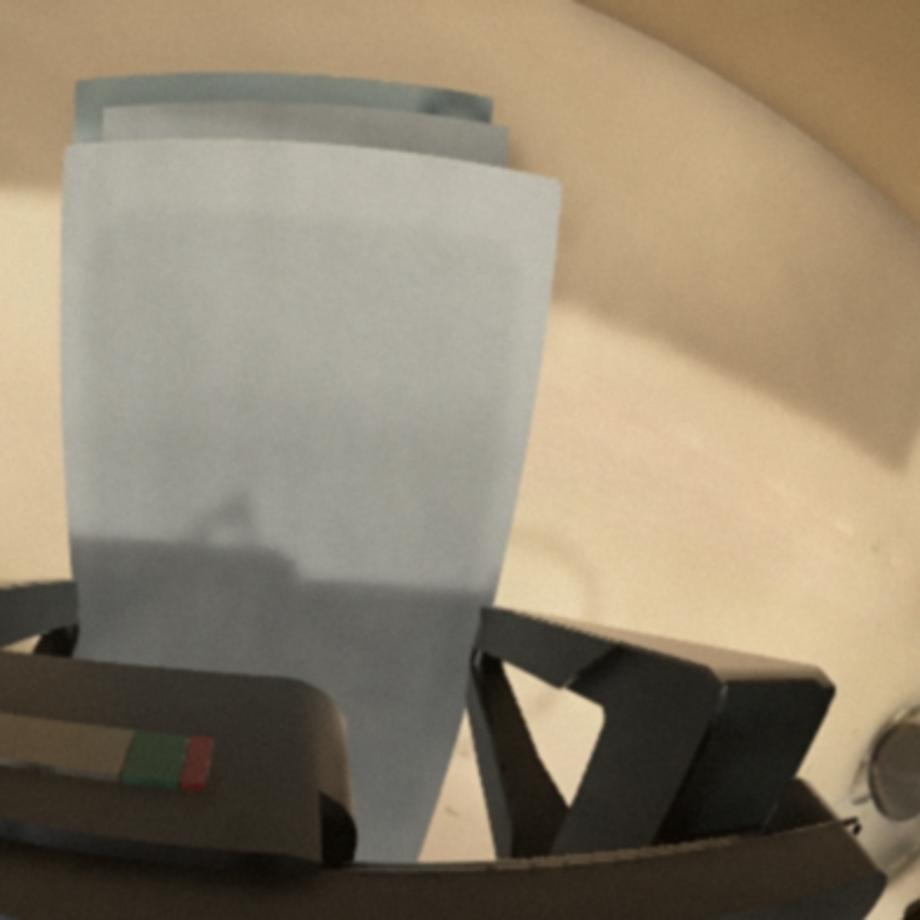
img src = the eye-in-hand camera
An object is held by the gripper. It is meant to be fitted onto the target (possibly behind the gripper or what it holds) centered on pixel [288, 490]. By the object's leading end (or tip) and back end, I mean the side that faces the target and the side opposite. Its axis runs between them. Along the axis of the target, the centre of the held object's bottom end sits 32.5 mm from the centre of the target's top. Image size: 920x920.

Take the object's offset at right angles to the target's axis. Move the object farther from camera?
No
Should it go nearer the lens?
Yes
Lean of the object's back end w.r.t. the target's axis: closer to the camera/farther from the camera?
closer
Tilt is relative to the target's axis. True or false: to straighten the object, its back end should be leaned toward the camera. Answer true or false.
false
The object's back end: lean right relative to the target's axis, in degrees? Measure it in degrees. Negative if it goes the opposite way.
-1
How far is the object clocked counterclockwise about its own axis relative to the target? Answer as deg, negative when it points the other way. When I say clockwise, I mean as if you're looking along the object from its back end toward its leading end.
-1
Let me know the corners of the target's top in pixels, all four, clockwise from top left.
[100, 105], [512, 125], [409, 756], [140, 742]
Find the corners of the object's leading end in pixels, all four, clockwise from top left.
[68, 146], [557, 180], [403, 892], [115, 869]
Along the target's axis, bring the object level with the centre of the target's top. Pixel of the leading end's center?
[283, 544]
